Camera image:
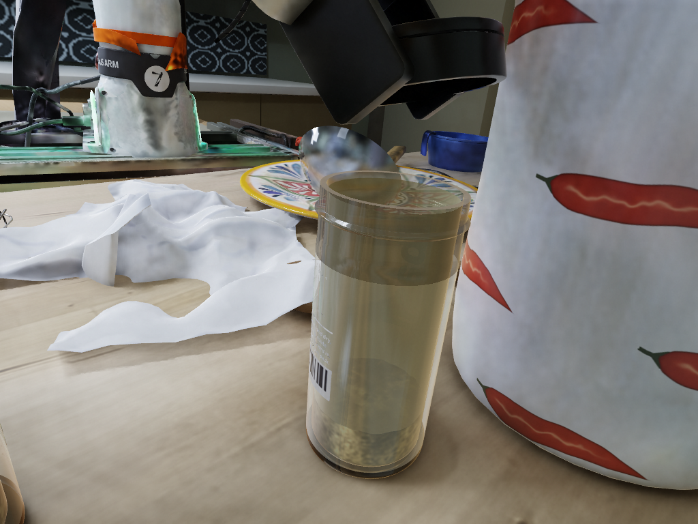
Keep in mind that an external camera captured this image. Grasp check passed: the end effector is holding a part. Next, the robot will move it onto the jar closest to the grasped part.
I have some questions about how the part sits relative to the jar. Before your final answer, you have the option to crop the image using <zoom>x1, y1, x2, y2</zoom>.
<zoom>280, 0, 620, 340</zoom>
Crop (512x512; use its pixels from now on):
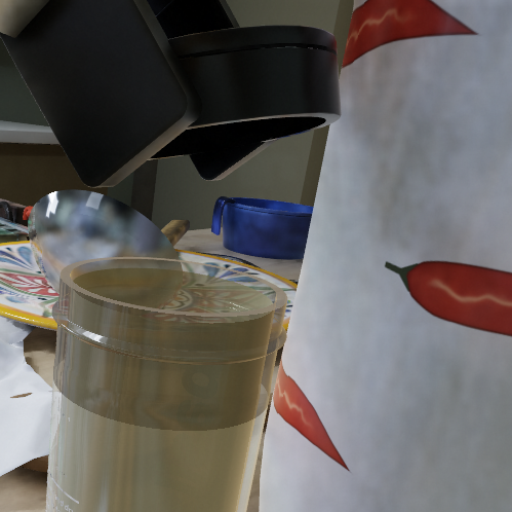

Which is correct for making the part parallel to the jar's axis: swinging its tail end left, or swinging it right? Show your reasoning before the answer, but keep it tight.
Lower end at (200, 142)
10 mm back along its center line: (195, 85)
If it were straight, that would be at (208, 84)
The difference has a component of 12.4 px left
At about 5.4 px/mm, that's 12.4 / 5.4 = 2.3 mm
Its tail end leans asin(2.3 / 10) = 13° that way, so its lower end points right
=> right

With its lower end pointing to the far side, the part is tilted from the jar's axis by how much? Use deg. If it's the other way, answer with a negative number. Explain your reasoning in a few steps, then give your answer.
If it were straight, the part would be seen about 88° from end-on
It's seen about 95° from end-on
Its tail end leans 95 - 88 = 7° to the far side, so its lower end points to the near side
=> -7

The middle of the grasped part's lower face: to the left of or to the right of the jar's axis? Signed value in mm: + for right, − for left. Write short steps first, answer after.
Lower end at (200, 142), jar at (172, 282)
Gap along the axis ≈ 26.5 mm
Pushed straight on, it lands at (182, 278)
Its miss has a component of 8.9 px right
Scale that way ≈ 4.9 px/mm
Offset = 8.9 / 4.9 = 1.8 mm
=> 1.8

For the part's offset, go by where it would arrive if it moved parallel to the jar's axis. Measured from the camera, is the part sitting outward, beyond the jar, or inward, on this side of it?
Outward

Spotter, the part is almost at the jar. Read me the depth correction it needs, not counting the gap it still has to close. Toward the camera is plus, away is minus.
+3.9 mm

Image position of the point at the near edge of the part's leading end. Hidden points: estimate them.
(198, 125)

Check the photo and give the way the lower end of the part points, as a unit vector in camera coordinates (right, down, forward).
[0.13, 0.96, 0.25]
